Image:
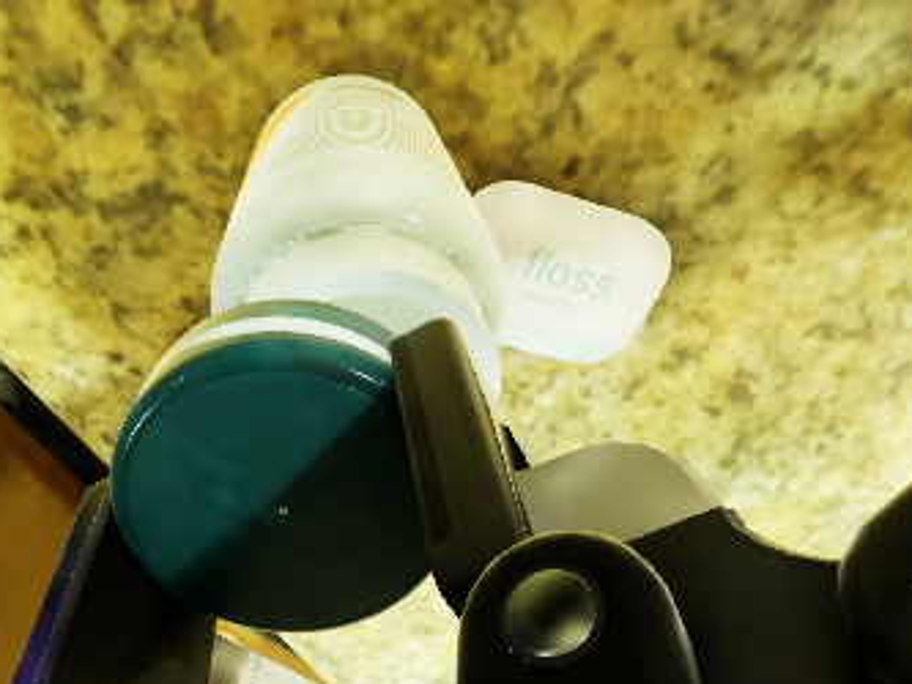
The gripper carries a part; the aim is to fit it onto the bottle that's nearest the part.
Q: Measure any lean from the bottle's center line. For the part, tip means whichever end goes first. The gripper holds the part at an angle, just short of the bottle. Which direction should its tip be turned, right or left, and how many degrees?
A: Left, 2 degrees
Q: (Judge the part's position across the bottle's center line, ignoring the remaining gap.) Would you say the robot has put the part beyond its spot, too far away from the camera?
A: Yes
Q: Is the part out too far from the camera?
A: Yes
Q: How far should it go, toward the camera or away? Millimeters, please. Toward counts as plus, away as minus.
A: +2.1 mm
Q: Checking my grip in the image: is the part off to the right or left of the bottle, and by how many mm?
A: Left, 9.4 mm
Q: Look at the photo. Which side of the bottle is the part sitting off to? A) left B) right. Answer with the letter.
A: A
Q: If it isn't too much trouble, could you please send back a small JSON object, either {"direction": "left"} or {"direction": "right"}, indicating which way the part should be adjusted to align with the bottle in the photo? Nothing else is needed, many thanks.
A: {"direction": "right"}
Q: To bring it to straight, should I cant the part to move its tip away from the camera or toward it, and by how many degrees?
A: Tip toward the camera, 7°
